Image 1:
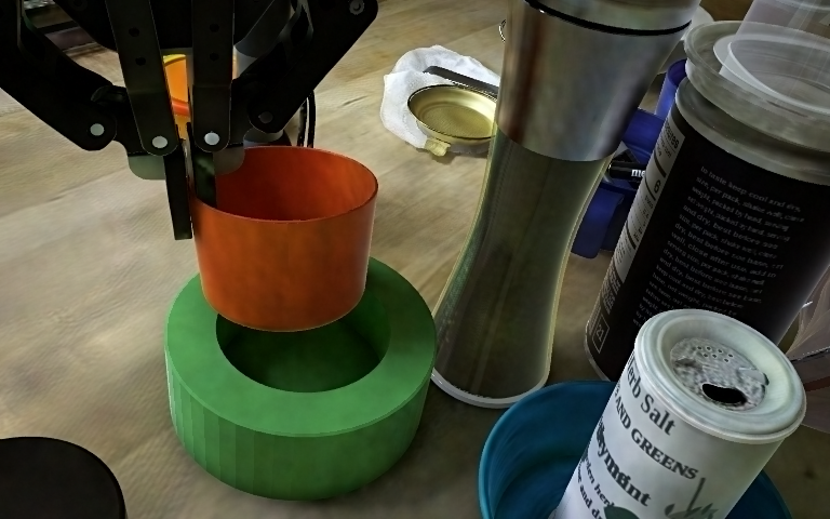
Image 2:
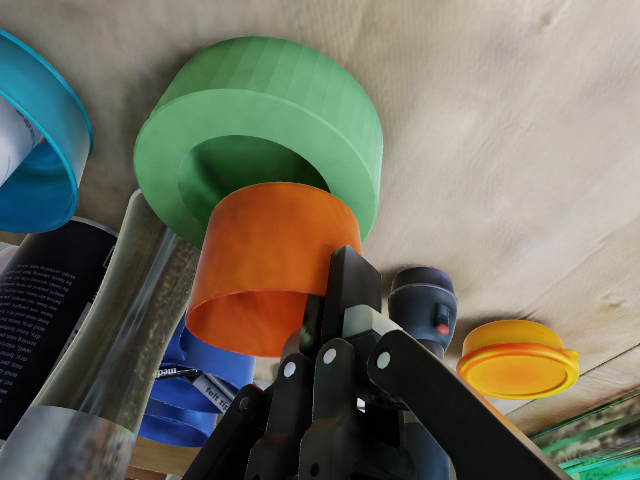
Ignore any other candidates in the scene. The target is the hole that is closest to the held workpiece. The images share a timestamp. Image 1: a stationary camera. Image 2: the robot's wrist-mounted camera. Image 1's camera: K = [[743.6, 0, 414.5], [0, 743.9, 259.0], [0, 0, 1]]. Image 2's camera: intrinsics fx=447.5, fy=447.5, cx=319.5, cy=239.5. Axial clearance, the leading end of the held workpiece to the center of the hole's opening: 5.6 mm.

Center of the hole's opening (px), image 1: [305, 324]
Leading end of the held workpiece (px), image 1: [285, 291]
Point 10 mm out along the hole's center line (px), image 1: [306, 307]
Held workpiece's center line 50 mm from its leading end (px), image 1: [285, 181]
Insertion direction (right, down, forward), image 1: [-0.15, 0.76, 0.63]
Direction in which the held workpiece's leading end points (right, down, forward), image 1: [-0.08, 0.87, 0.49]
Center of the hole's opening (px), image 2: [255, 200]
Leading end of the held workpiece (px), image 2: [284, 223]
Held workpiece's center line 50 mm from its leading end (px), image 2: [278, 328]
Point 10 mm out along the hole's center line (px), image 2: [249, 216]
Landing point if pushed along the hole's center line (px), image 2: [287, 214]
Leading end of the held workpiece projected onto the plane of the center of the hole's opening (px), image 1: [284, 301]
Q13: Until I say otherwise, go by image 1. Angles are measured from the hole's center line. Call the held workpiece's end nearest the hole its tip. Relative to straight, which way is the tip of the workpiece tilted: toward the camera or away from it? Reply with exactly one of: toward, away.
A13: toward
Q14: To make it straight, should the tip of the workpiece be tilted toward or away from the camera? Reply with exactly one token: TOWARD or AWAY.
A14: AWAY
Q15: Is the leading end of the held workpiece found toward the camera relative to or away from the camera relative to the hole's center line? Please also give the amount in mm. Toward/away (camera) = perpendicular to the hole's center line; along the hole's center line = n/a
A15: Away, 13.1 mm
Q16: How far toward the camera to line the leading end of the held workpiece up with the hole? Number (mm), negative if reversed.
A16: 13.1
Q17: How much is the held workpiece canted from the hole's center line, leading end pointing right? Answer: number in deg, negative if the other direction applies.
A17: 3
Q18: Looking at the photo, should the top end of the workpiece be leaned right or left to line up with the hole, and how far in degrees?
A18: Right, 3°
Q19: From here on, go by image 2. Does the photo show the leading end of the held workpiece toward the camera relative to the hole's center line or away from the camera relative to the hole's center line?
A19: Away
